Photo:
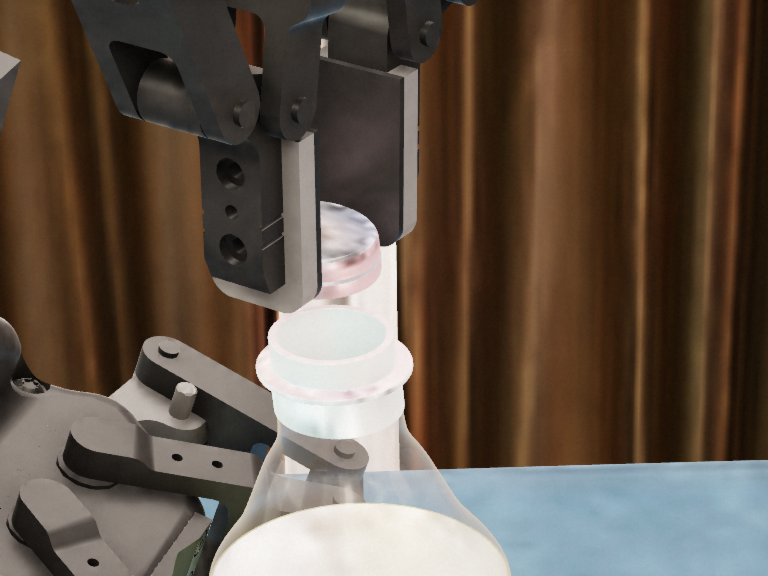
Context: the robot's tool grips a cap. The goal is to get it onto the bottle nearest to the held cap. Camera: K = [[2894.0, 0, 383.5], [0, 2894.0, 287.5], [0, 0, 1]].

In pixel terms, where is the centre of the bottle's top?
[330, 332]
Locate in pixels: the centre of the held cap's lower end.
[310, 265]
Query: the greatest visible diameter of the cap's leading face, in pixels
142
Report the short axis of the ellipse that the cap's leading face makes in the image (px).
68
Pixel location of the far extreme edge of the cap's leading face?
[310, 232]
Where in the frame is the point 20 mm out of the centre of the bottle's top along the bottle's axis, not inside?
[328, 241]
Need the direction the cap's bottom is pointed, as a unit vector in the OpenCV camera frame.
[-0.06, 0.87, 0.49]
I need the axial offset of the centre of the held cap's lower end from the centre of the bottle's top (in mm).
6.4
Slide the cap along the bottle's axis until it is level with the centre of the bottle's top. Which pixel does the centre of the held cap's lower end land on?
[311, 293]
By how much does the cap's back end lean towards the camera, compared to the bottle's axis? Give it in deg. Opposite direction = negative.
2
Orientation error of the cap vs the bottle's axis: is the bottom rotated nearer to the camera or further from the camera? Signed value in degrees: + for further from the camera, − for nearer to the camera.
2
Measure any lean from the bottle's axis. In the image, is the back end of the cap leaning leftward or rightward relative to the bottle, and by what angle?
Rightward, 4°
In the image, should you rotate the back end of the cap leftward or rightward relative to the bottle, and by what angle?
Leftward, 4°
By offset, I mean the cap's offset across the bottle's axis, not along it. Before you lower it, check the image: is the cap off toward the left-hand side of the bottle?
Yes
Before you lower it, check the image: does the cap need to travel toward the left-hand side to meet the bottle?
No
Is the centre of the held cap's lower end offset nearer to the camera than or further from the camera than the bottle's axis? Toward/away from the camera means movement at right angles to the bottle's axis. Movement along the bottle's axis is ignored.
Further
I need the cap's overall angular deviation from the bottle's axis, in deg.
5
